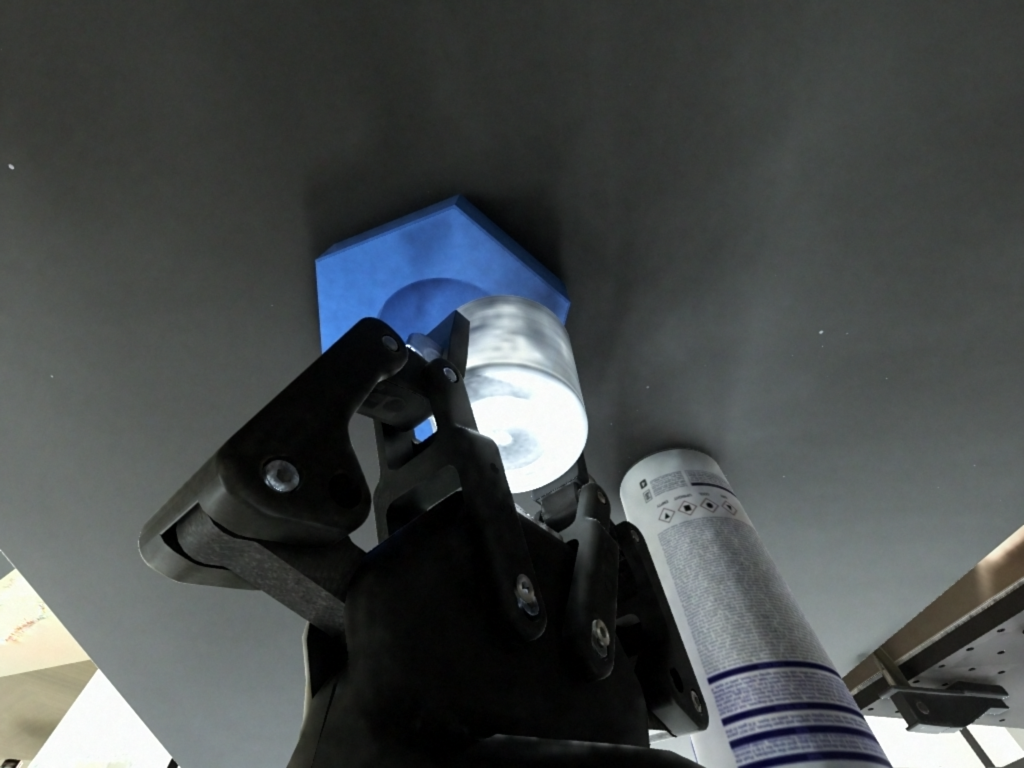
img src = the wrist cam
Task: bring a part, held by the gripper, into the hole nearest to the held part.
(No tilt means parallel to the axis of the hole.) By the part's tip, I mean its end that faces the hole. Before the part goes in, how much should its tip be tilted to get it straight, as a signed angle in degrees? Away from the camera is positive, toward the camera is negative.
+3°
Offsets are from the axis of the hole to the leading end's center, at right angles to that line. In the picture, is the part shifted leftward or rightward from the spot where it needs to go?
It's shifted rightward.
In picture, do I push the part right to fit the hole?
No
